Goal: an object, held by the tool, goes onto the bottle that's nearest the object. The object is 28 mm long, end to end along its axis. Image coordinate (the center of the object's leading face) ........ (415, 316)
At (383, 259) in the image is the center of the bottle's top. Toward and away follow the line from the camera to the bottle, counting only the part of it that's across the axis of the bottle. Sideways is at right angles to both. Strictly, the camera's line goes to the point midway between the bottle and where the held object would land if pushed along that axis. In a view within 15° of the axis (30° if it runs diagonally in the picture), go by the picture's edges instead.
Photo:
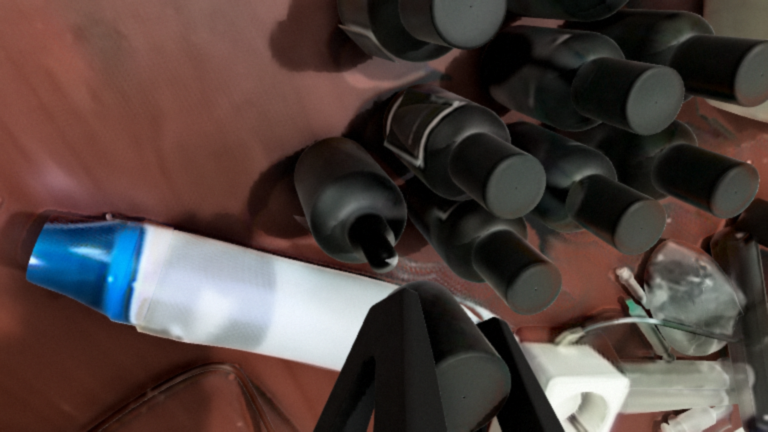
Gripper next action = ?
Move the object 2.3 mm to the far side. Then guide it straight on.
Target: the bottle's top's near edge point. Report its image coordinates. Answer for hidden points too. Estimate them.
(377, 248)
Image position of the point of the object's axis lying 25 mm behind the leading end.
(457, 386)
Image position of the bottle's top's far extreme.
(390, 270)
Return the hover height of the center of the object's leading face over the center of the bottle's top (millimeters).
33.3 mm
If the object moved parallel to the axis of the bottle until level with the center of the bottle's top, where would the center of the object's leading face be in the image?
(379, 254)
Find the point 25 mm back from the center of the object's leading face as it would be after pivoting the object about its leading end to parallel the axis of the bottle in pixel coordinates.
(456, 387)
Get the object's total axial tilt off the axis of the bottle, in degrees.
0.6°
